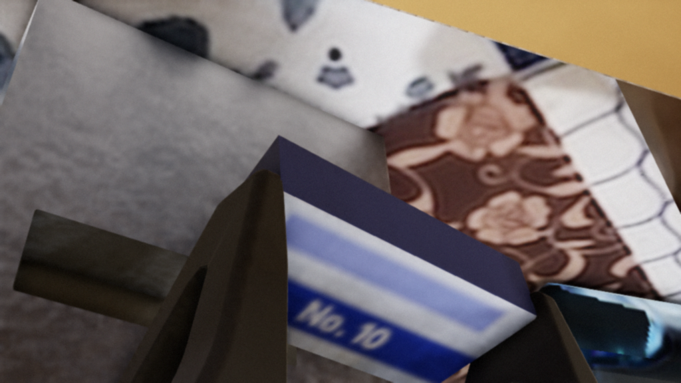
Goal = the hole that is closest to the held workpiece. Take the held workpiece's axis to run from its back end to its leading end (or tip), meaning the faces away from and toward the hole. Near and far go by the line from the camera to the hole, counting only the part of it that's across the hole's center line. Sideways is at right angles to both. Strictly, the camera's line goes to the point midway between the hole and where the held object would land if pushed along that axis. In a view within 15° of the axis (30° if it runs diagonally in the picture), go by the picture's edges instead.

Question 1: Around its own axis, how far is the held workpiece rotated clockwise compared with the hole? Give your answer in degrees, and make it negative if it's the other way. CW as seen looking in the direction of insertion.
1.8
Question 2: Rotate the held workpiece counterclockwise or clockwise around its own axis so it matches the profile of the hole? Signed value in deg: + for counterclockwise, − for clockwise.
1.8
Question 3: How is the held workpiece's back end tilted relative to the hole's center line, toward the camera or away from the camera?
away
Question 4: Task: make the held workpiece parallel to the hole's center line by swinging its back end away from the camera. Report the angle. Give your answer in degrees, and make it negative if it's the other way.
-8.7
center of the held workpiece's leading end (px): (314, 326)
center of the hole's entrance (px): (171, 290)
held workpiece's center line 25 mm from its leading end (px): (406, 239)
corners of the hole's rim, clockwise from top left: (34, 208), (295, 289), (296, 366), (11, 292)
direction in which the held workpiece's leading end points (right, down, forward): [-0.60, 0.63, 0.49]
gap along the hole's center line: 20 mm
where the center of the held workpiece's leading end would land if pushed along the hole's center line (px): (259, 374)
